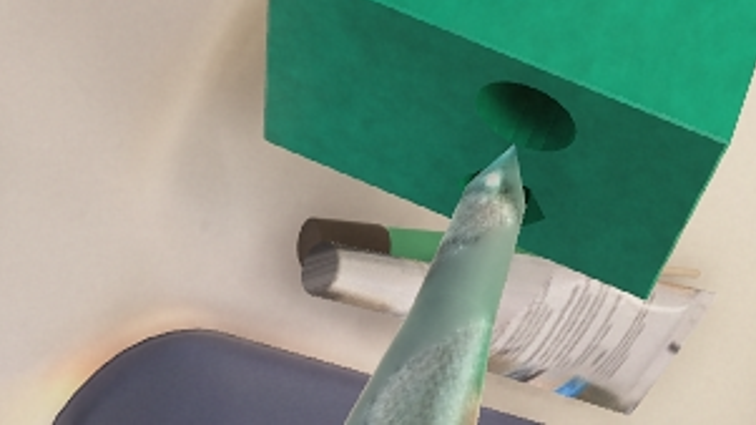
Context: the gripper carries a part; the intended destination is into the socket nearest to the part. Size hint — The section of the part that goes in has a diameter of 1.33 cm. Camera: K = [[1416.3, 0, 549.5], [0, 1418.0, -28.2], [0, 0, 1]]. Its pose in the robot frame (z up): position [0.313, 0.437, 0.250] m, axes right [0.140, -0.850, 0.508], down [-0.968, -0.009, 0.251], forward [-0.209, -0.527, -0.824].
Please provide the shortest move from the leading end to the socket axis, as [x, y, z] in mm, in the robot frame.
[-4.0, -1.0, -3.4]

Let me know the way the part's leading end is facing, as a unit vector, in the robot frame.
[0.56, -0.57, -0.60]

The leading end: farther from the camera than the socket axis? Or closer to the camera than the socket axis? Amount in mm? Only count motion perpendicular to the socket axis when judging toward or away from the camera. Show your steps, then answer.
Leading end at (514, 143), socket at (525, 117)
Gap along the axis ≈ 7.9 mm
Pushed straight in, it lands at (535, 97)
Its miss has a component of 22.0 px closer to the camera
Scale that way ≈ 4.08 px/mm
Offset = 22.0 / 4.08 = 5.4 mm
So: 5.4 mm closer

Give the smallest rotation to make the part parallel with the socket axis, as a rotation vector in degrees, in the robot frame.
[-4, -4, 0]

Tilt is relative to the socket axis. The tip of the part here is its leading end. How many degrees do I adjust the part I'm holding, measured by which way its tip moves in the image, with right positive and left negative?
4°

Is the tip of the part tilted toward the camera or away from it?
away

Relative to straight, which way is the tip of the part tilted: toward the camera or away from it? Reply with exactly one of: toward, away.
away

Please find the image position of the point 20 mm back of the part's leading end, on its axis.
(469, 271)

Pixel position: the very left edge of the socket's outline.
(476, 94)

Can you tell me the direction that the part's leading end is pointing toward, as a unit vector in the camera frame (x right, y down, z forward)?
[0.26, -0.69, 0.68]

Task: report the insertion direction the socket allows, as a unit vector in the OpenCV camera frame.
[0.34, -0.70, 0.62]

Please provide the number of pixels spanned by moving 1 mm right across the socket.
7.3

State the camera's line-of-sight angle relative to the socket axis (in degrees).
57

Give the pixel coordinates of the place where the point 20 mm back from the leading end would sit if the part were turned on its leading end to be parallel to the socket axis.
(456, 272)
